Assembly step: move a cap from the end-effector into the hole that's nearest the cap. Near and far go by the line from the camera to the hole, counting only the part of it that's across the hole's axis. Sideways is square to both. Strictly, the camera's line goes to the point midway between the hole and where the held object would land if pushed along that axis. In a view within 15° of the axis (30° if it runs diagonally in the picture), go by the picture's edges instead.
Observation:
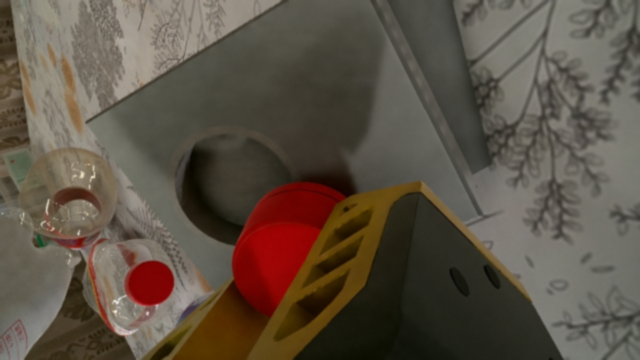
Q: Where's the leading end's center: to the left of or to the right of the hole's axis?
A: Right

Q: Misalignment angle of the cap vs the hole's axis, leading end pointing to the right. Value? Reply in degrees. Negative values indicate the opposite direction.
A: 0

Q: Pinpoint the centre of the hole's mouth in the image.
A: [235, 193]

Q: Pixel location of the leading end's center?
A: [308, 235]

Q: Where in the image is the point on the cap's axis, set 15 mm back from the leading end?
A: [296, 272]

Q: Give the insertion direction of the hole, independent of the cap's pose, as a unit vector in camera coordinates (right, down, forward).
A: [0.15, -0.45, 0.88]

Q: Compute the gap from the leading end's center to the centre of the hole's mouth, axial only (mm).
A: 3.9 mm

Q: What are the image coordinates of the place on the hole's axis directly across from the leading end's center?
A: [231, 200]

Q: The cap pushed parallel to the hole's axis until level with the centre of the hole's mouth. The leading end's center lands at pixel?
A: [311, 226]
